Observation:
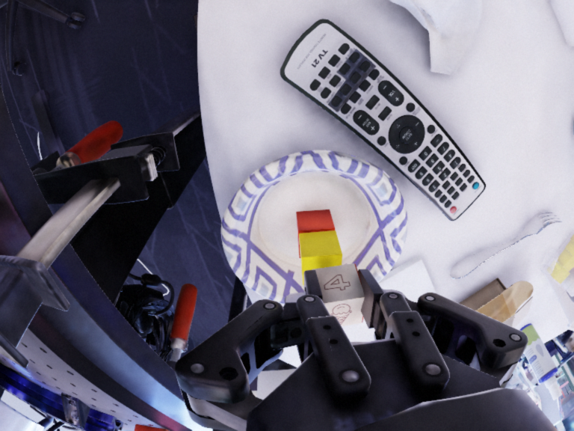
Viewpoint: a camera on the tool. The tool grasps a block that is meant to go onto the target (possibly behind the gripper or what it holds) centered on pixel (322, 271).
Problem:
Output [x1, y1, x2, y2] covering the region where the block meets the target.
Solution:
[280, 220, 400, 340]
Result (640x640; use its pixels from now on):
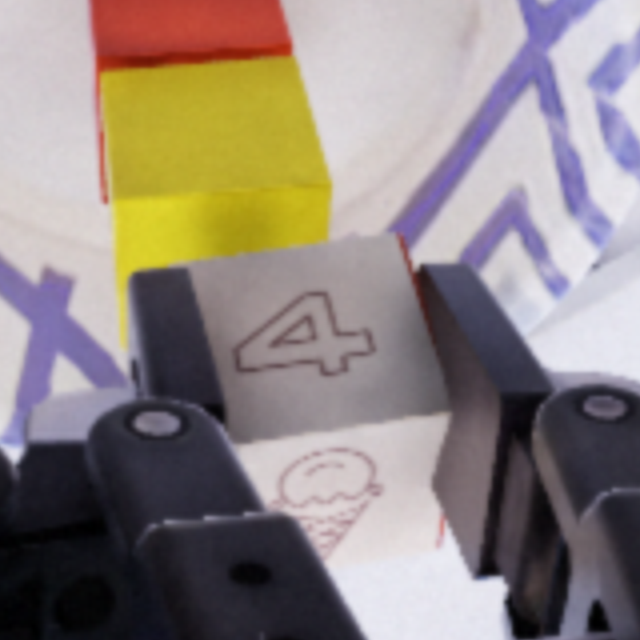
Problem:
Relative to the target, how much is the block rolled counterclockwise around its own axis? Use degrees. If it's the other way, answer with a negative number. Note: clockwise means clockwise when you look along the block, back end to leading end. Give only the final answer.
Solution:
2
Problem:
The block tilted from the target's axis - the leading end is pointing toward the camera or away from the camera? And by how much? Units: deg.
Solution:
0°
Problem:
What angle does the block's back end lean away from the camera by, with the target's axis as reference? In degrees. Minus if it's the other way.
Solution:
0
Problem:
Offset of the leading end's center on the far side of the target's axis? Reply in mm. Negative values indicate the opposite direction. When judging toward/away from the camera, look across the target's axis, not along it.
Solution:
-3.7
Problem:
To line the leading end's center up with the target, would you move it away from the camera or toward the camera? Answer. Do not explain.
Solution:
away
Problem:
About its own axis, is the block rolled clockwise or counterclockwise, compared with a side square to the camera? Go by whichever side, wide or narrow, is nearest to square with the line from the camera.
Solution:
clockwise
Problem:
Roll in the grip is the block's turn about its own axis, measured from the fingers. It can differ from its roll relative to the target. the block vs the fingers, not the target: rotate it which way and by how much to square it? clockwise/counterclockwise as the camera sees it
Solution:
clockwise, 8°
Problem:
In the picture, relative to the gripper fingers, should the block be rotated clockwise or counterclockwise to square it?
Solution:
It should be rotated clockwise.
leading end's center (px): [284, 324]
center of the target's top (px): [224, 272]
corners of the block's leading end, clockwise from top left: [161, 262], [401, 229], [393, 377], [175, 408]
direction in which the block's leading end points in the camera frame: [-0.04, -0.55, 0.84]
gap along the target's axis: 14.9 mm
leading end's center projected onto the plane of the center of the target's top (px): [267, 244]
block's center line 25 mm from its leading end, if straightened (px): [315, 479]
